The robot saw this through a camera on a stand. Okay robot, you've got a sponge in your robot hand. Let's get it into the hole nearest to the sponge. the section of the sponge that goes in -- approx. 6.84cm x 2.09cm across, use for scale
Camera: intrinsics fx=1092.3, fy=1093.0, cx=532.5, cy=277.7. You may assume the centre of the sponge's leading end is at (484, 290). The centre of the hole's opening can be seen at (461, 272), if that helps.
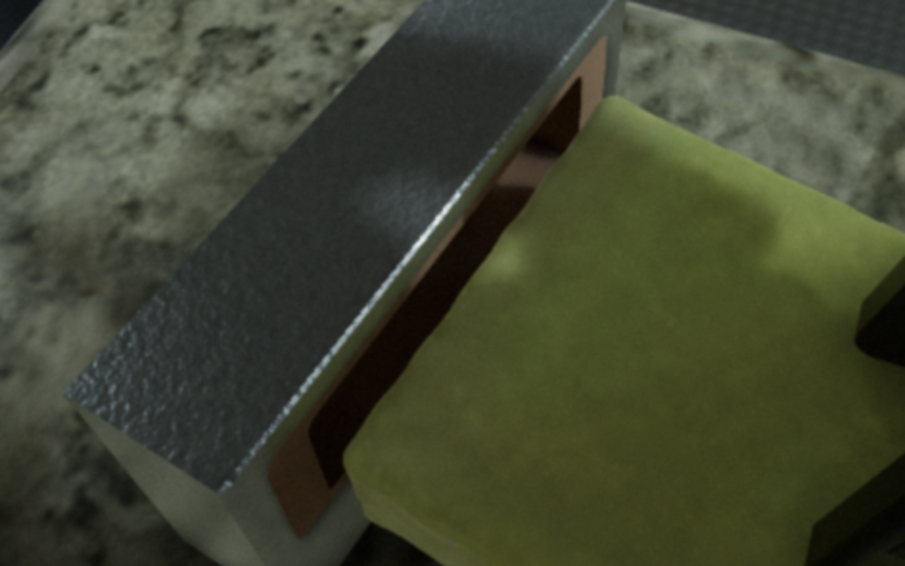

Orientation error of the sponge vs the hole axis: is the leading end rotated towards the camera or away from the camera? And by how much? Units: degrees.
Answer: 0°
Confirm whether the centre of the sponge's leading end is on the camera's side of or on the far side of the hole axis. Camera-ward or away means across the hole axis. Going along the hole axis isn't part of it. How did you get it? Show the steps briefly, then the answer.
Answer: Leading end at (484, 290), hole at (461, 272)
Gap along the axis ≈ 5.5 mm
Pushed straight in, it lands at (452, 272)
Its miss has a component of 8.4 px towards the camera
Scale that way ≈ 2.19 px/mm
Offset = 8.4 / 2.19 = 3.8 mm
So: camera's side
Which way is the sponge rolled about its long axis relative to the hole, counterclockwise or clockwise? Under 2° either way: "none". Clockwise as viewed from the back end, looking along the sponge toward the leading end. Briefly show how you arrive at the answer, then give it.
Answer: Across its leading end, its midline runs from (345, 483) to (601, 127)
Matched to the hole, that would run from (343, 479) to (601, 133)
So it's rolled about 3° counterclockwise
So: counterclockwise
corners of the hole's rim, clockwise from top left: (584, 68), (576, 158), (330, 491), (304, 428)
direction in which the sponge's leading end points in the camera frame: [-0.85, -0.46, 0.26]
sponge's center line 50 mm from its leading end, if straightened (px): (805, 463)
